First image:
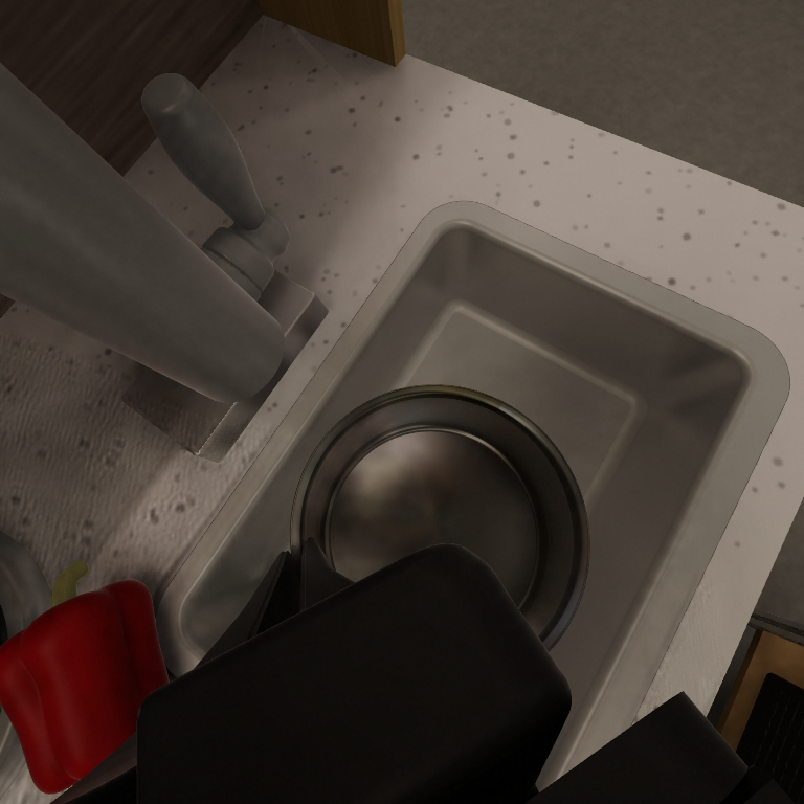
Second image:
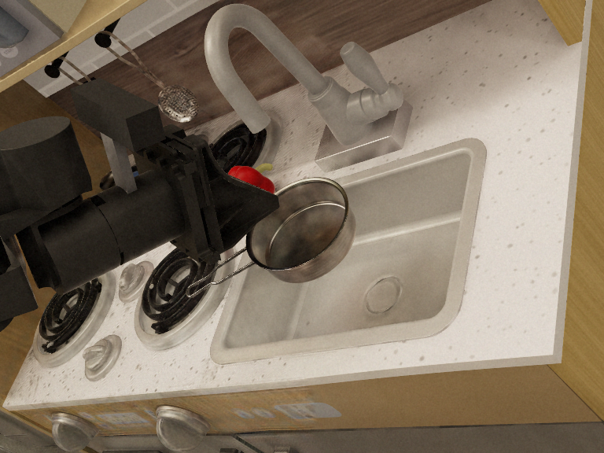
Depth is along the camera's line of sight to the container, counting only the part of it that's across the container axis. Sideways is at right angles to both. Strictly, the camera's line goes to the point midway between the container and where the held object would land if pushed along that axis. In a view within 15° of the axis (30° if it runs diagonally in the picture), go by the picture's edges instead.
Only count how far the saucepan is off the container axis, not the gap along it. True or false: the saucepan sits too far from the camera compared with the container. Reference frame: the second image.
True
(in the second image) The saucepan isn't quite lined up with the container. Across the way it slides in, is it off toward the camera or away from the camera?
away
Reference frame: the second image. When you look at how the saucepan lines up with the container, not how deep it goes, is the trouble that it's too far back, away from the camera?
Yes
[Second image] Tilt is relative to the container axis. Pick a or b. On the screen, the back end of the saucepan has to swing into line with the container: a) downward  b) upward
a
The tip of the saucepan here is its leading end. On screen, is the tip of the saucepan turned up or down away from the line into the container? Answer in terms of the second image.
down
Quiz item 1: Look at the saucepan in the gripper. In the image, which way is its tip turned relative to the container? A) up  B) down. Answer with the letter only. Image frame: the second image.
B
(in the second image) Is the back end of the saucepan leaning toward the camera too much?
Yes
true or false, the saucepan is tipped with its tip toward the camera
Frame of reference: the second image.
false
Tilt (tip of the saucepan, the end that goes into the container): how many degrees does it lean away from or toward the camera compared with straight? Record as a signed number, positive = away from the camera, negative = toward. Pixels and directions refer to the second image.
8.8°
